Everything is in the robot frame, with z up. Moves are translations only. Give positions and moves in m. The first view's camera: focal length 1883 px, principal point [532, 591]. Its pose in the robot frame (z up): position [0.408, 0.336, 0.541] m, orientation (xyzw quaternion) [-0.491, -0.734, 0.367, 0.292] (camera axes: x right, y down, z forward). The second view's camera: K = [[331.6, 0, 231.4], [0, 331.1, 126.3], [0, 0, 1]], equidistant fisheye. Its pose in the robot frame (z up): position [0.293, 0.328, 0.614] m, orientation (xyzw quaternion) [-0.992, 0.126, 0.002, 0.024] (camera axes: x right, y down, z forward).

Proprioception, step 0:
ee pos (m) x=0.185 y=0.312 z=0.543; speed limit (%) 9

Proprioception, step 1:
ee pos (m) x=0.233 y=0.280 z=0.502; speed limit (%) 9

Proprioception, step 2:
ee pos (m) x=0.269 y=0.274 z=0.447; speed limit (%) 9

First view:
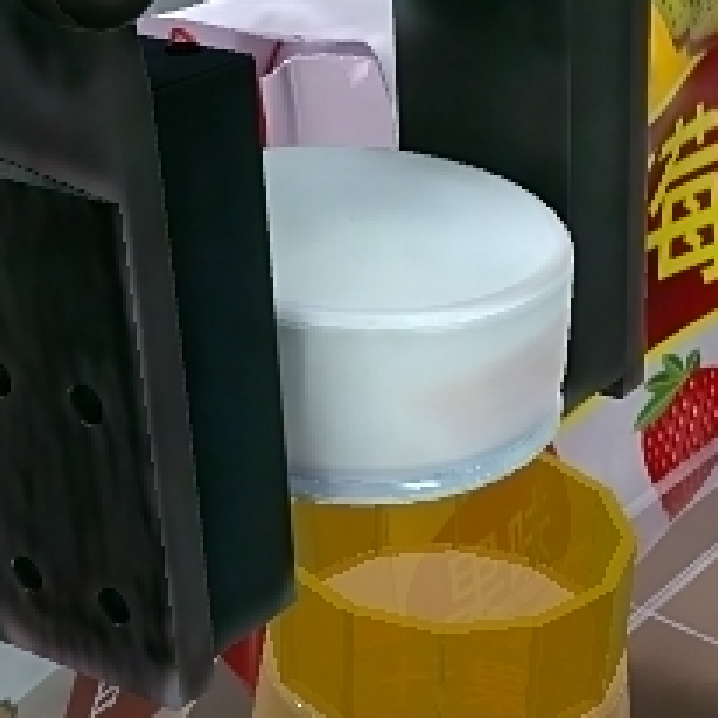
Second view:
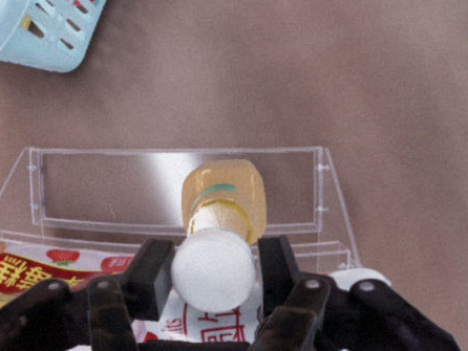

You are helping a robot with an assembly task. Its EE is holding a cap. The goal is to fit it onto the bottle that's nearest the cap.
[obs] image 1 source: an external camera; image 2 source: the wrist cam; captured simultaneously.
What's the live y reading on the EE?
0.274 m
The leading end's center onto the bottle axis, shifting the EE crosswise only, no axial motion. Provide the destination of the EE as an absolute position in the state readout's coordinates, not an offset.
x=0.274 y=0.287 z=0.447
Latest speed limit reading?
9%
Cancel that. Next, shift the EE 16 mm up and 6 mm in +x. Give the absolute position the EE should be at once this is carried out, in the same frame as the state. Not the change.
x=0.275 y=0.274 z=0.463
